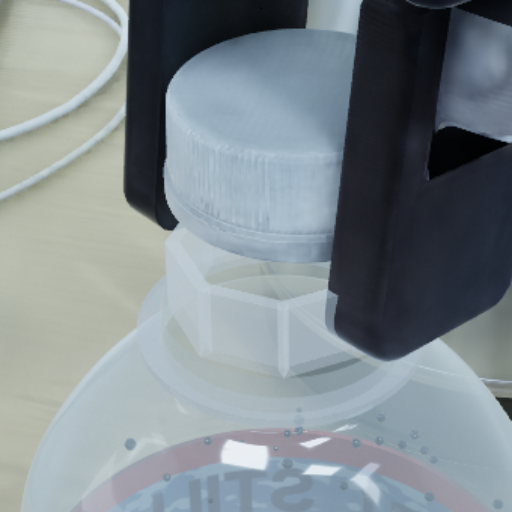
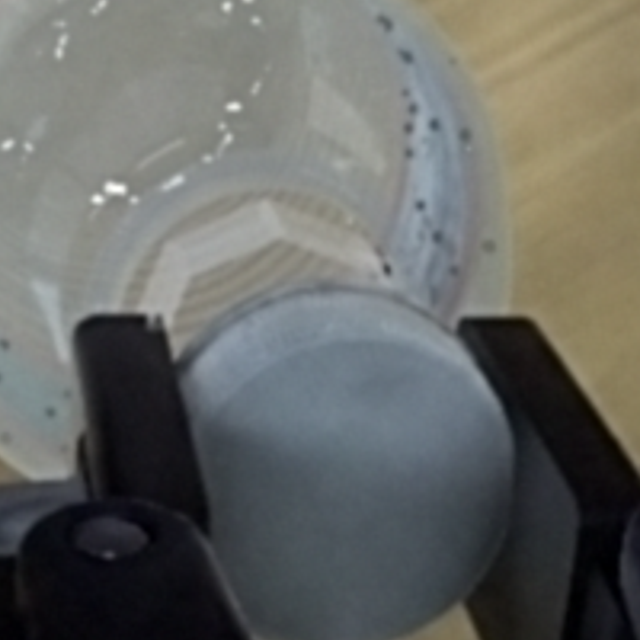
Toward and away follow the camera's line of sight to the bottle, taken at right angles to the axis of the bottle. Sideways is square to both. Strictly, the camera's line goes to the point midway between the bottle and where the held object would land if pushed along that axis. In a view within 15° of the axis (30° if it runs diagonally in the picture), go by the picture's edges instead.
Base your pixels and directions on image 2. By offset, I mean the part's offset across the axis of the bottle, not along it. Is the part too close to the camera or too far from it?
Too far

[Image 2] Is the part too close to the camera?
No.
